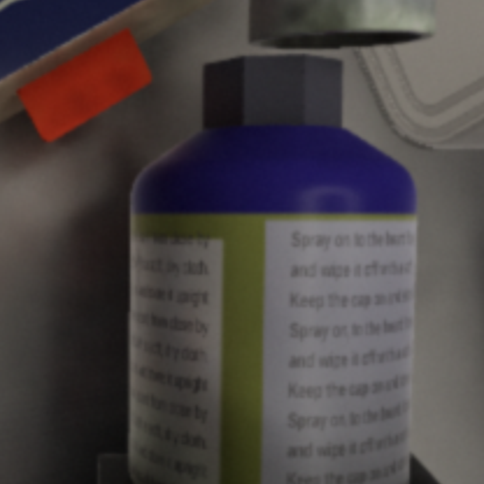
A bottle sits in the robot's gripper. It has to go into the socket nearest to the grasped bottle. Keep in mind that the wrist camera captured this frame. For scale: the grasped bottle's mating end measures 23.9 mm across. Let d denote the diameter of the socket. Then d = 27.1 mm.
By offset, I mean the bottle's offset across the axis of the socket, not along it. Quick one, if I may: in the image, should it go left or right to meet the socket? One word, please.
right
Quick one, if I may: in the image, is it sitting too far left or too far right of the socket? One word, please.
left
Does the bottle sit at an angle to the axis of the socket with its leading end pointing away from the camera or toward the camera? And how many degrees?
away, 6 degrees
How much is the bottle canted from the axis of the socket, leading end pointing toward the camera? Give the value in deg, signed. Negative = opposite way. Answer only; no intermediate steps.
-6
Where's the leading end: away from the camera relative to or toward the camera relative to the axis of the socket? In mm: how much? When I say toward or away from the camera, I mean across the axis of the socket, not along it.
Unclear from this view: probably between 10 mm toward and 6 mm away. I'd look again from closer, or from another side.
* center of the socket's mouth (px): (338, 40)
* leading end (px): (270, 67)
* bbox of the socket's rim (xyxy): [259, 31, 422, 48]
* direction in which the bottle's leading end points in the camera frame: [0.00, -1.00, -0.06]
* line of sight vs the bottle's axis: 80 degrees
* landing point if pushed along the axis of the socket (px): (271, 44)
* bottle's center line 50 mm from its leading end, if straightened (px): (267, 336)
